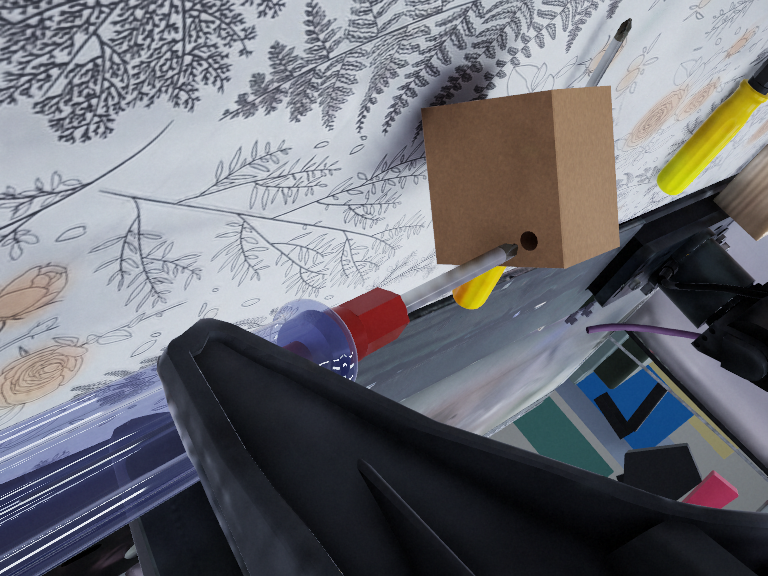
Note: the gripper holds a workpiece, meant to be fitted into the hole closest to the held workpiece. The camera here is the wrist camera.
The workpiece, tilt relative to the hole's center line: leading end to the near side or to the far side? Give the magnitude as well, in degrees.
far side, 2.3°

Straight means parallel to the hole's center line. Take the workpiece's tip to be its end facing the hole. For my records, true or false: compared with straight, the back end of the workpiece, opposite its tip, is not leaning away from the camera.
True

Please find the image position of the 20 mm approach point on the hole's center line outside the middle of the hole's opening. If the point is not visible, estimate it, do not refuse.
(489, 254)

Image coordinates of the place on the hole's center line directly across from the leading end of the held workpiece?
(510, 247)

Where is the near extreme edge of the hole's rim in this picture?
(537, 238)

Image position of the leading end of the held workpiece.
(516, 246)

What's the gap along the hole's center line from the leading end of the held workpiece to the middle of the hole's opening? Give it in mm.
9.5 mm

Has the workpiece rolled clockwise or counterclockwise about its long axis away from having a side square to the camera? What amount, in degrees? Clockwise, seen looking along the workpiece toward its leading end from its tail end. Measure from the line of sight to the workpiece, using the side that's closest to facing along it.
clockwise, 23.7°

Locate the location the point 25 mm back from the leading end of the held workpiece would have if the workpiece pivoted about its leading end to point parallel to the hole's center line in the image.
(462, 264)

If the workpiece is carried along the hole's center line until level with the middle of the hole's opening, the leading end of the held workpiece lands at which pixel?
(534, 240)

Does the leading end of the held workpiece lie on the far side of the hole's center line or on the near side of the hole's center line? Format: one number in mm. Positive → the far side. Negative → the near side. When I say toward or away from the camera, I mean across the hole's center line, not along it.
-1.9

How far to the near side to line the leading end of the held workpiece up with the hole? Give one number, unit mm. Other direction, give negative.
-1.9

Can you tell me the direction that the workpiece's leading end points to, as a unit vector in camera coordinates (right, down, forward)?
[0.61, -0.29, 0.74]

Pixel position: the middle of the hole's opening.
(528, 241)

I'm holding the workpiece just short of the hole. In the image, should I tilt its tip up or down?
Down

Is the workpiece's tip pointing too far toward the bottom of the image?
No

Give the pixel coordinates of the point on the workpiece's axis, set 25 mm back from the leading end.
(468, 271)
